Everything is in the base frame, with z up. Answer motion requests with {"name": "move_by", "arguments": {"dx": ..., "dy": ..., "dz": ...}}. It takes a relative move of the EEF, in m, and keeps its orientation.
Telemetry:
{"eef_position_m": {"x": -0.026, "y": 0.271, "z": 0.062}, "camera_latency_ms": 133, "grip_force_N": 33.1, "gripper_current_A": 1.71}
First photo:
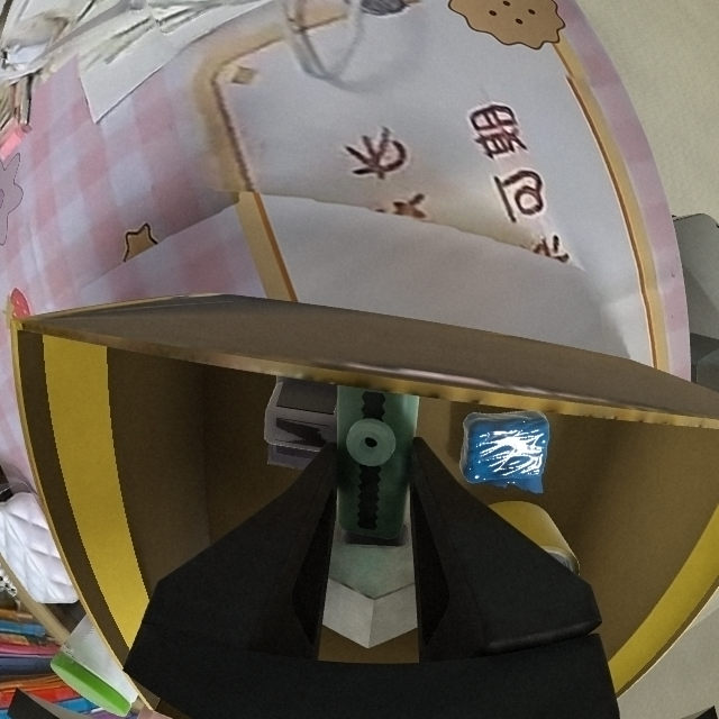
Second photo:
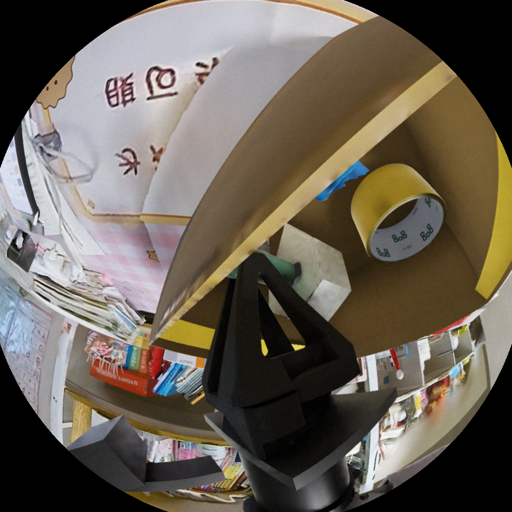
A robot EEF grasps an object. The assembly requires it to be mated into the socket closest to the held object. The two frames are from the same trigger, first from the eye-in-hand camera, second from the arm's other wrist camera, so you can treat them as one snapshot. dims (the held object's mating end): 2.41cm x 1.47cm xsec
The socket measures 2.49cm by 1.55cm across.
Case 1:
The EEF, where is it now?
{"x": -0.026, "y": 0.271, "z": 0.062}

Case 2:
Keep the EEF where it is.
{"name": "move_by", "arguments": {"dx": 0.000, "dy": 0.000, "dz": 0.000}}
